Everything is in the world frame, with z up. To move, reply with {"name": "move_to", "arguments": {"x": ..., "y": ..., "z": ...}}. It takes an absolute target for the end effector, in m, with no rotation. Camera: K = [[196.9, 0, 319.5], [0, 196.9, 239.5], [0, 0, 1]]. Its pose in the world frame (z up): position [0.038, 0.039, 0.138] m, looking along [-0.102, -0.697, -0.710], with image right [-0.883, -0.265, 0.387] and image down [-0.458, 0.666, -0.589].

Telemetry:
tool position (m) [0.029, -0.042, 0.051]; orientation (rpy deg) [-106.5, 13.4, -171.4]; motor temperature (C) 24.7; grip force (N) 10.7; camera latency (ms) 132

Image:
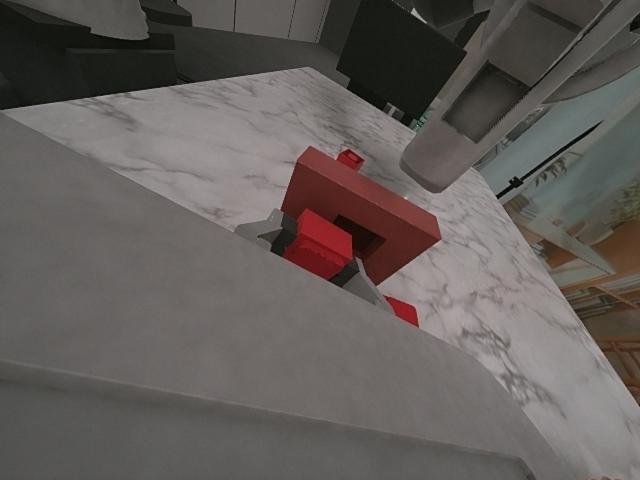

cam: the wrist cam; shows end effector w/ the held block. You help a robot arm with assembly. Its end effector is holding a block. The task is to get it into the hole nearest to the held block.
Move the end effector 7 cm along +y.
{"name": "move_to", "arguments": {"x": 0.029, "y": 0.028, "z": 0.051}}
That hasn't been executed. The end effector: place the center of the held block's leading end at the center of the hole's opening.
{"name": "move_to", "arguments": {"x": 0.008, "y": -0.048, "z": 0.055}}
